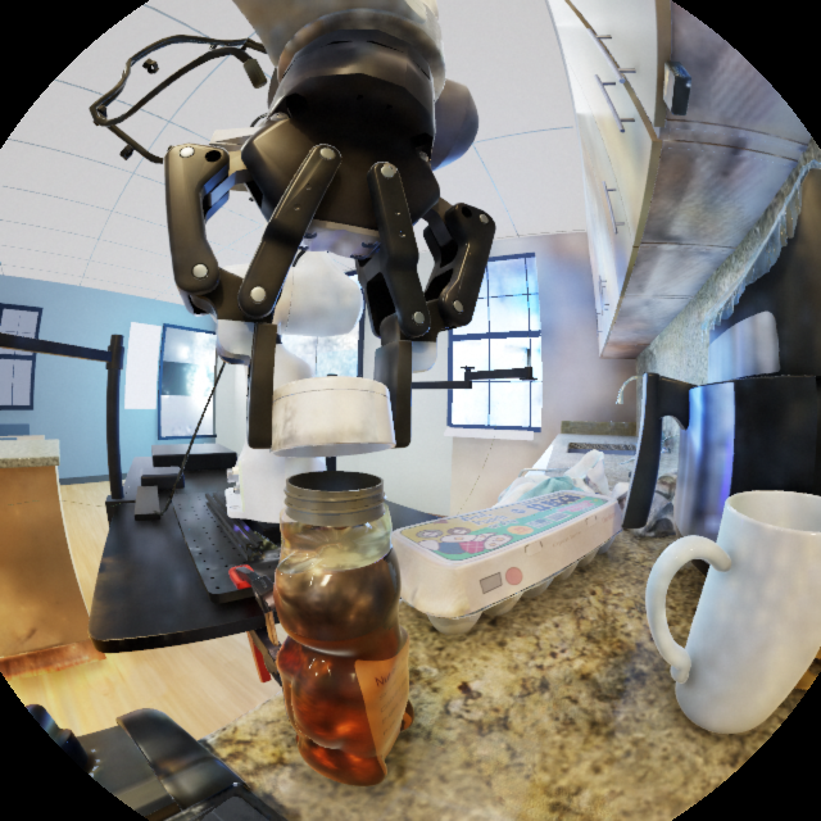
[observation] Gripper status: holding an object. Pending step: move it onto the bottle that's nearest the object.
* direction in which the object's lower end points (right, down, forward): [0.10, 0.97, -0.20]
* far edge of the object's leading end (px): [333, 456]
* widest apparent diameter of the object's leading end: 127 px
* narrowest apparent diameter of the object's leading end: 13 px
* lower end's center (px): [332, 451]
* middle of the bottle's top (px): [334, 479]
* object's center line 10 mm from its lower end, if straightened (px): [333, 420]
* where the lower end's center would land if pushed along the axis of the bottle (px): [333, 482]
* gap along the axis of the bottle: 10.1 mm

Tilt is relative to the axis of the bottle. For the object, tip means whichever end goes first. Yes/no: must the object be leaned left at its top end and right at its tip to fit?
no

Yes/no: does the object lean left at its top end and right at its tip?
yes

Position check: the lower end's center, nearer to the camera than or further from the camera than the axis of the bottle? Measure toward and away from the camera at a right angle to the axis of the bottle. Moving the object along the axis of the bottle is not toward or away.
nearer
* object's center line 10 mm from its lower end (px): [330, 420]

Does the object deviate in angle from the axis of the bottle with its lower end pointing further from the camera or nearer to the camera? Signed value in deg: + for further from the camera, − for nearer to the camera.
-13

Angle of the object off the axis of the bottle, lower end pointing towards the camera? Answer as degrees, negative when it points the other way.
13
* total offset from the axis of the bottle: 3.4 mm
